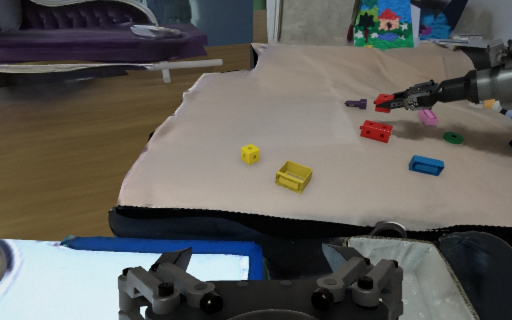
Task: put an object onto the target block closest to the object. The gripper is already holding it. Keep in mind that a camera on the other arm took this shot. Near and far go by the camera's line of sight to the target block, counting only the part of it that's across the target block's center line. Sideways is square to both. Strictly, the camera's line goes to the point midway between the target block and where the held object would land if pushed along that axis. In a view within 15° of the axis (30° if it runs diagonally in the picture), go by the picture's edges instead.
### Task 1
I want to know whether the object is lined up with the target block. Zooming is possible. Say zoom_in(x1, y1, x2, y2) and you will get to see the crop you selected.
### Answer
zoom_in(320, 60, 420, 160)
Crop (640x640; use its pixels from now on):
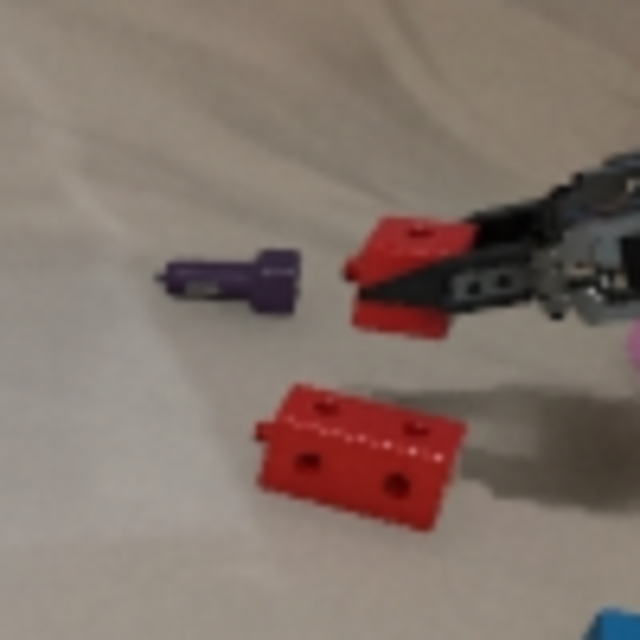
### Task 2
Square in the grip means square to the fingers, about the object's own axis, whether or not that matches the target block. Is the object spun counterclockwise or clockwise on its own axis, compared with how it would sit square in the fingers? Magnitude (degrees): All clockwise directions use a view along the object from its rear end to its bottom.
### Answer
Hard to tell from this view: probably between 20° clockwise and 11° counterclockwise. I'd look again from closer, or from another side.
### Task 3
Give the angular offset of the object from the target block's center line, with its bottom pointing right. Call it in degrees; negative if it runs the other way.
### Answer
6
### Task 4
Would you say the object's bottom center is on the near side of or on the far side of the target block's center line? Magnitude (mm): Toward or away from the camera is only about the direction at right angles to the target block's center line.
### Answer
Unclear from this view: somewhere between 16.0 mm to the near side and 8.0 mm to the far side. A closer look or another angle would help.
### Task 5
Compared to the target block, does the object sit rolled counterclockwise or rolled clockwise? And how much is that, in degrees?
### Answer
Unclear from this view: somewhere between 22° clockwise and 9° counterclockwise. A closer look or another angle would help.
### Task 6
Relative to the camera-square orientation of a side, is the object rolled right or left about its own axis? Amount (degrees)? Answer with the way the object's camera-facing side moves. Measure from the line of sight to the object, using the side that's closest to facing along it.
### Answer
Hard to tell from this view: probably between 33° left and 1° left. I'd look again from closer, or from another side.
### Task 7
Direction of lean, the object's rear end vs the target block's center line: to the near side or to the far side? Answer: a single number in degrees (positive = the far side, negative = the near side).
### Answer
0
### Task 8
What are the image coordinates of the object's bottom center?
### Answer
[406, 319]
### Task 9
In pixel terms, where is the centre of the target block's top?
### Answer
[370, 418]
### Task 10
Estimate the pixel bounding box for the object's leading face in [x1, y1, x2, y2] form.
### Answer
[349, 297, 463, 343]
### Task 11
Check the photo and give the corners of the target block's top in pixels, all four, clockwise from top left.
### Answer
[295, 380], [468, 422], [451, 458], [273, 413]
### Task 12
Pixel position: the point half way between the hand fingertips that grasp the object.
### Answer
[371, 279]
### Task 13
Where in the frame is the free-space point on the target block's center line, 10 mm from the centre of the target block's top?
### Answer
[376, 395]
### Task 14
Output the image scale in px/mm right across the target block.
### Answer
2.6
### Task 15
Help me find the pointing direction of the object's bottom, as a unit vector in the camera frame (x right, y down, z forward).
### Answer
[0.08, 0.84, 0.53]
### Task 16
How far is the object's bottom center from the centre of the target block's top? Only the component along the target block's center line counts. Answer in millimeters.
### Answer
Hard to tell from this far: roughly 31 to 116 mm. A closer look would help.
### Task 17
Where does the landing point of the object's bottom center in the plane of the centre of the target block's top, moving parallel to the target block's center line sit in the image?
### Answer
[378, 419]
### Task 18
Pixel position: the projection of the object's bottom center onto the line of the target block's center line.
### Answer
[398, 317]
